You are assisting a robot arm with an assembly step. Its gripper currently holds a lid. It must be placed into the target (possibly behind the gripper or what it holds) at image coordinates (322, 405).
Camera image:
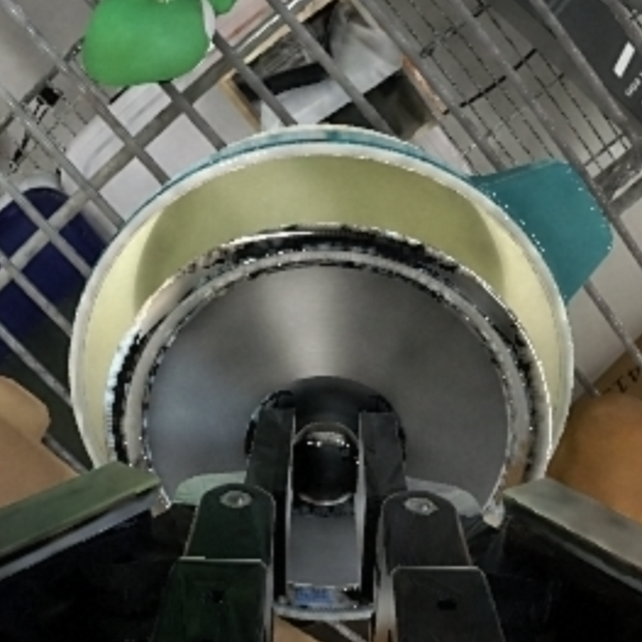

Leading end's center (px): [326, 441]
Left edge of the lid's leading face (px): [137, 440]
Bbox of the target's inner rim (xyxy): [77, 155, 564, 585]
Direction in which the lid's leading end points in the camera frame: [0.00, -0.24, 0.97]
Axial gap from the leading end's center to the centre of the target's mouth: 16.2 mm
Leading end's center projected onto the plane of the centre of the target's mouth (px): [324, 405]
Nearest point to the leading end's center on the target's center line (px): [323, 441]
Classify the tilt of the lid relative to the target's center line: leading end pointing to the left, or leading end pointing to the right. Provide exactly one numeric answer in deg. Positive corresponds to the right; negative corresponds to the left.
3
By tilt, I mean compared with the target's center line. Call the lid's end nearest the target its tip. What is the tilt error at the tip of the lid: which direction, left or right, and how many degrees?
Right, 3°
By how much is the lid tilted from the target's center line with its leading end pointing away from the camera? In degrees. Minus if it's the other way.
5
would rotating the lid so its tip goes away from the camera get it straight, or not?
no
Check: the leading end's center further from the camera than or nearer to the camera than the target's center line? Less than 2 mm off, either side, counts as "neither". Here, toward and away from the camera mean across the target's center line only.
neither
